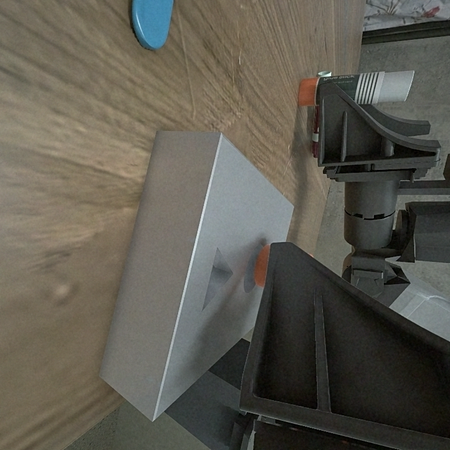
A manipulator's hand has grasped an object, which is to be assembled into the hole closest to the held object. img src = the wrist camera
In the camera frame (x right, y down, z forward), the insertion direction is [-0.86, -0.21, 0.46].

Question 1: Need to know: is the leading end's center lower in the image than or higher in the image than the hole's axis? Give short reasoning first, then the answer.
Leading end at (264, 265), hole at (254, 268)
Gap along the axis ≈ 4.5 mm
Pushed straight in, it lands at (258, 263)
Its miss has a component of 6.3 px toward the top of the picture
Scale that way ≈ 1.6 px/mm
Offset = 6.3 / 1.6 = 3.9 mm
So: Higher
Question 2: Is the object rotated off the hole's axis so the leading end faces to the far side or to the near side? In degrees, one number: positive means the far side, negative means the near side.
8
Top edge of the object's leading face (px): (270, 244)
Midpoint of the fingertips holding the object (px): (285, 255)
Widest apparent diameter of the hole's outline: 51 px
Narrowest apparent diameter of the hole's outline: 15 px
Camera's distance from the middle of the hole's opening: 14.2 cm
